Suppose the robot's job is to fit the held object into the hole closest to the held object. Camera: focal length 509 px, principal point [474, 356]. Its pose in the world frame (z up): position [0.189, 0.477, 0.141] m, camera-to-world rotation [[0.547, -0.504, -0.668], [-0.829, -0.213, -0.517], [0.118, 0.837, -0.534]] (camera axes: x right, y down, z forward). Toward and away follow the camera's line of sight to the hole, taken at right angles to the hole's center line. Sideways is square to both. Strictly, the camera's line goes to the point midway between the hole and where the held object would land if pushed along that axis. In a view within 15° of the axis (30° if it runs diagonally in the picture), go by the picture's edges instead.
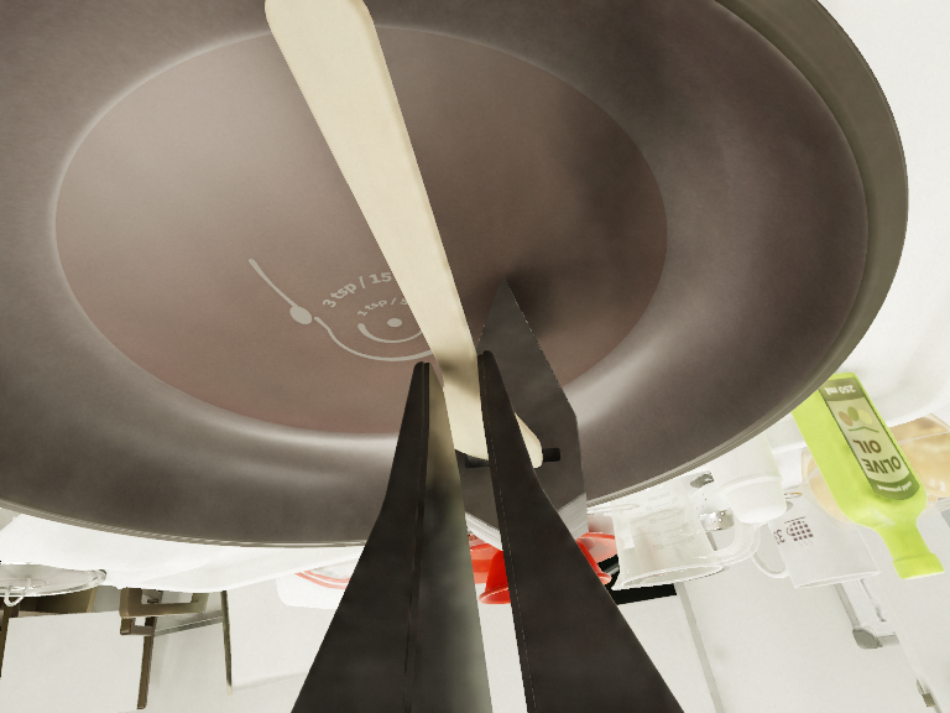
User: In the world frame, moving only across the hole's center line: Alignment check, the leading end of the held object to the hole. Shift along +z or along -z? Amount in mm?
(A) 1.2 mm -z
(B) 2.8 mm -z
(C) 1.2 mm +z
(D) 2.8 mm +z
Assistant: B
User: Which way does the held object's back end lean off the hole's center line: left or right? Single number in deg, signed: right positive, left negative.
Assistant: 1
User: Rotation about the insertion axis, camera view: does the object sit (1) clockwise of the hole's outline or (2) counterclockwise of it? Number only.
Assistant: 1
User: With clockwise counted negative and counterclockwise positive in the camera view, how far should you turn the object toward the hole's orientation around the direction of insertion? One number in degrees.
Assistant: +17°
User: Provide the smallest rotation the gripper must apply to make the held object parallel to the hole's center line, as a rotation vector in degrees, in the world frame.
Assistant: [-1, 1, 2]
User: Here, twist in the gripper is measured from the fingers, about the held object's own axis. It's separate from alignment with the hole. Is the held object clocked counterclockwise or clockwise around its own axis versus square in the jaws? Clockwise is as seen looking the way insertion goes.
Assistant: clockwise
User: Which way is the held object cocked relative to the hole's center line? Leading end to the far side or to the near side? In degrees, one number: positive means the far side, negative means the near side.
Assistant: 2
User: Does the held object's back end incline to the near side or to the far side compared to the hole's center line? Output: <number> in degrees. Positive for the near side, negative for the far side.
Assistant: 2
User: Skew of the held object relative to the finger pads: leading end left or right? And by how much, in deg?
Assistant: 1 deg left
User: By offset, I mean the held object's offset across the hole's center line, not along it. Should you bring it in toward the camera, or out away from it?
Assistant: Out away from it
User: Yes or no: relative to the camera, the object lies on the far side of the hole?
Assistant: No
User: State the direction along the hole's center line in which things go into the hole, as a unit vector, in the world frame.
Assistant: [-0.71, -0.71, 0.00]
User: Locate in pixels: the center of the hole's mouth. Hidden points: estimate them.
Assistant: [511, 458]
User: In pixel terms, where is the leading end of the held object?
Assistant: [497, 459]
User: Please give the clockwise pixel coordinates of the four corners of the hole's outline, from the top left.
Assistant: [464, 455], [559, 447], [561, 460], [464, 468]
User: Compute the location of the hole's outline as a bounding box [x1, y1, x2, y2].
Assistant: [464, 447, 561, 468]
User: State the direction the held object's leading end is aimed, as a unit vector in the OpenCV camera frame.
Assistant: [0.16, 0.48, 0.86]
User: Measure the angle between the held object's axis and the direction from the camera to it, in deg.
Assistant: 19
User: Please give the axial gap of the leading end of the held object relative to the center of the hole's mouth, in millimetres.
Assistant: 8.7
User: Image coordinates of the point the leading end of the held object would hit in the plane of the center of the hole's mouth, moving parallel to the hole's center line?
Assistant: [501, 468]
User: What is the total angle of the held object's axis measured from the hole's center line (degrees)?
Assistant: 3
